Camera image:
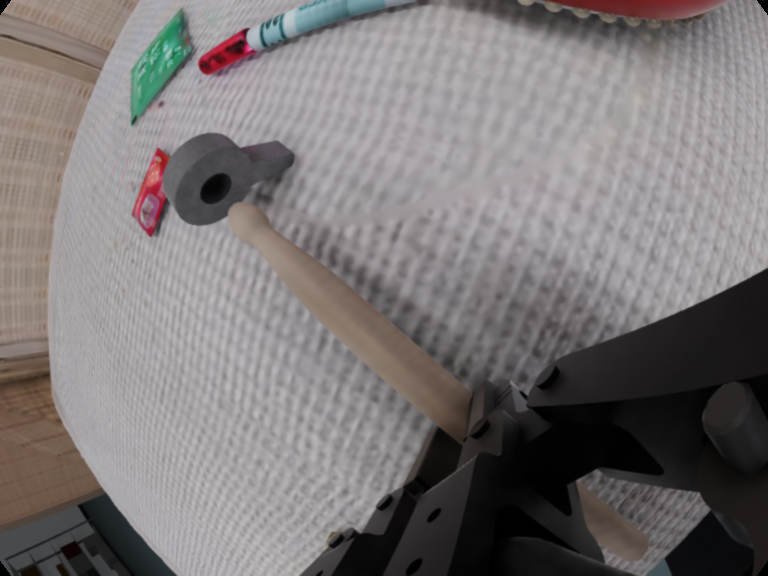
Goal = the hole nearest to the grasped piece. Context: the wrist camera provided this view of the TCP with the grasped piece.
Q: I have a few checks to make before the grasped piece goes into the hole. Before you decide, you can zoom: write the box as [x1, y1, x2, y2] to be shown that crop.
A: [160, 140, 370, 350]
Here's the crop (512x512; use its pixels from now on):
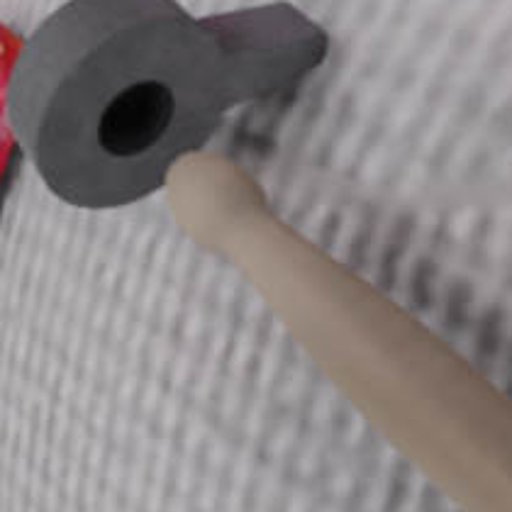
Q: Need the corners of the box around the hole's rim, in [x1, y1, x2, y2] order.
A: [98, 81, 174, 156]
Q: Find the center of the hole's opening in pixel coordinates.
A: [137, 119]
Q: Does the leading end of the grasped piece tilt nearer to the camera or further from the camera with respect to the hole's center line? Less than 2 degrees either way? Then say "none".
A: Nearer
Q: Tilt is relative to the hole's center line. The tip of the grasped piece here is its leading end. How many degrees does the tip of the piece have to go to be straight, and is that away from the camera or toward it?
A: 5°, away from the camera
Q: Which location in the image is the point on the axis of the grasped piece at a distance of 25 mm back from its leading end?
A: [278, 262]
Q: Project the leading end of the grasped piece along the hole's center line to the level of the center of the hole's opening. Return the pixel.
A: [128, 107]
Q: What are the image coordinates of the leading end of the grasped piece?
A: [179, 166]
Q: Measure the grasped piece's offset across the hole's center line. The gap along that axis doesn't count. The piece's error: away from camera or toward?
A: Toward the camera.
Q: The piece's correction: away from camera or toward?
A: Away from the camera.
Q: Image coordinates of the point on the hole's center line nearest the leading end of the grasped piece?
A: [188, 178]
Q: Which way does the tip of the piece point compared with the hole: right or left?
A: Left
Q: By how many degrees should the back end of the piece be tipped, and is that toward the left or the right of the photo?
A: 3°, toward the left.
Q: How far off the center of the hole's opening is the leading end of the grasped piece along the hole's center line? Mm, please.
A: 18.5 mm
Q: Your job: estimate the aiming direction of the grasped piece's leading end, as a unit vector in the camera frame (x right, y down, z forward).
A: [-0.75, -0.65, 0.12]
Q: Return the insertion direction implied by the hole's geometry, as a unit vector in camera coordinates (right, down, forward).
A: [-0.71, -0.67, 0.21]
